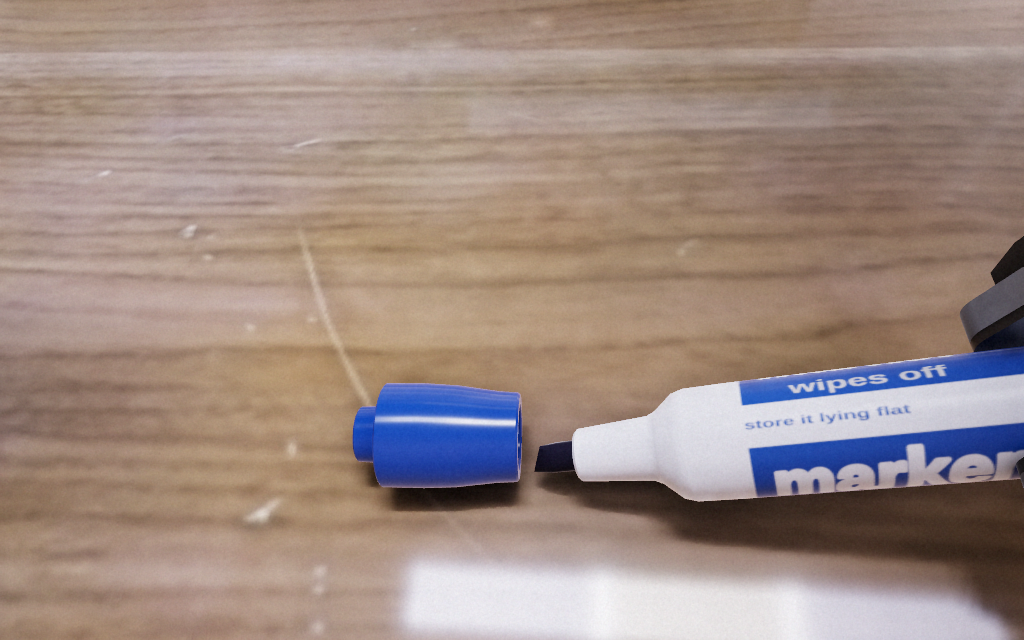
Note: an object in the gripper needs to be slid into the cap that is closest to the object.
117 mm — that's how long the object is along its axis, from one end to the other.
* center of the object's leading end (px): (531, 464)
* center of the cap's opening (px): (519, 436)
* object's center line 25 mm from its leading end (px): (676, 450)
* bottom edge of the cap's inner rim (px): (519, 468)
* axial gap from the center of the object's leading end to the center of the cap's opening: 2 mm
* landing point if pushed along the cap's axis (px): (519, 464)
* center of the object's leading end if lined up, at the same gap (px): (531, 437)
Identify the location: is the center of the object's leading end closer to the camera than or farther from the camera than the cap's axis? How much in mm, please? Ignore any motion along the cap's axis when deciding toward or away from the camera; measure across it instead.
Can't tell exactly from this view: probably between 8 mm closer and 5 mm farther. I'd look again from closer, or from another side.
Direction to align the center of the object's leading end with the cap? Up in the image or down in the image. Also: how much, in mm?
5 mm up
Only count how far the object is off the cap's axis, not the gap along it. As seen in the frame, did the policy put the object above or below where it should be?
Below
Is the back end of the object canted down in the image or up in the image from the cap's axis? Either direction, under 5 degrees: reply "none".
up
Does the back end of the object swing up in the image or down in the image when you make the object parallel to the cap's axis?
down
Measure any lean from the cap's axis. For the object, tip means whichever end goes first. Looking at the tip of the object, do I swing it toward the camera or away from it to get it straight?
Toward
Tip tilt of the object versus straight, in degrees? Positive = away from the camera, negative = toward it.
+16°
